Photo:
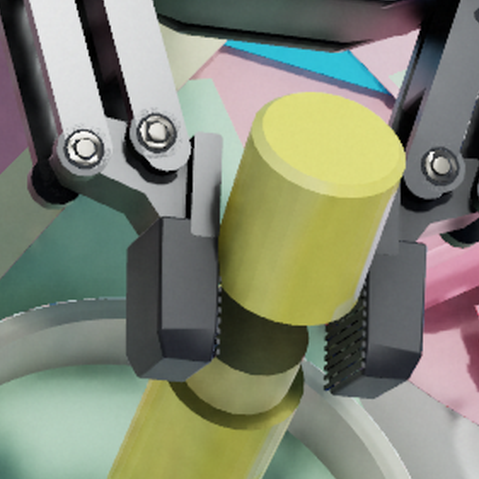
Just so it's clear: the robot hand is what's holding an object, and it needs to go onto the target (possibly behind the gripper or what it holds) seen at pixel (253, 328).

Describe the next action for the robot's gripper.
Swing the object's tail end 5° right and 8° toward the camera, pivoting on its lower end. Move the object 0.001 m left and 0.002 m away from the camera. Then guide it straight on.
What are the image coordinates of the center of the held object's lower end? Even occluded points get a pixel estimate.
[286, 272]
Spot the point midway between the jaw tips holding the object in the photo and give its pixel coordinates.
[272, 395]
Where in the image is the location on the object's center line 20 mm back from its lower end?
[323, 160]
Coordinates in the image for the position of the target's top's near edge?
[233, 369]
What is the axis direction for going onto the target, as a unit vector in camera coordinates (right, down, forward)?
[-0.29, 0.62, 0.72]
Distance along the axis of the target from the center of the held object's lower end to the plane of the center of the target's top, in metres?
0.016 m
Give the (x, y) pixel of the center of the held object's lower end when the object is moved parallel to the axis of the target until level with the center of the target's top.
[254, 340]
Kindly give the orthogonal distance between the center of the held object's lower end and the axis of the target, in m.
0.002 m
